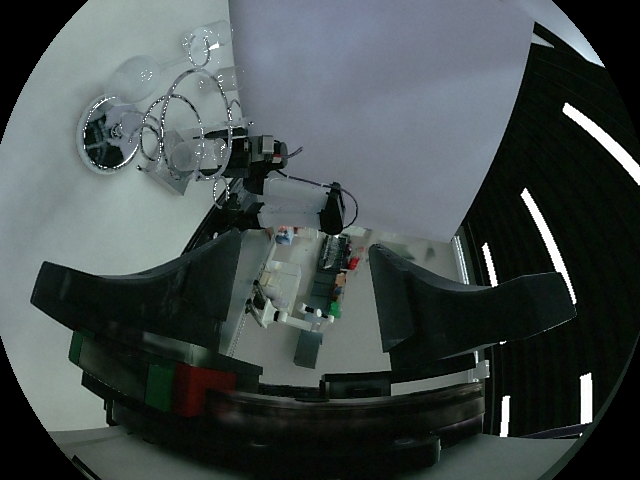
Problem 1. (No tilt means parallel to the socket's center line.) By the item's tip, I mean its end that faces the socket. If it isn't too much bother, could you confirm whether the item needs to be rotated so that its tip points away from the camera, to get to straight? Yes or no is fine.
No
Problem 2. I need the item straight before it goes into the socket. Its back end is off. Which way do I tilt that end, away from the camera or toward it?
Away from the camera.
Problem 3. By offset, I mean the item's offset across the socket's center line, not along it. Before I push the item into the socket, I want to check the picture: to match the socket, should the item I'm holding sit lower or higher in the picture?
lower
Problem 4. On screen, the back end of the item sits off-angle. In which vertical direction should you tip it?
Down
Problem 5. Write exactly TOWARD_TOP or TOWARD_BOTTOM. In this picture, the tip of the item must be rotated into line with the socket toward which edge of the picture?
TOWARD_TOP
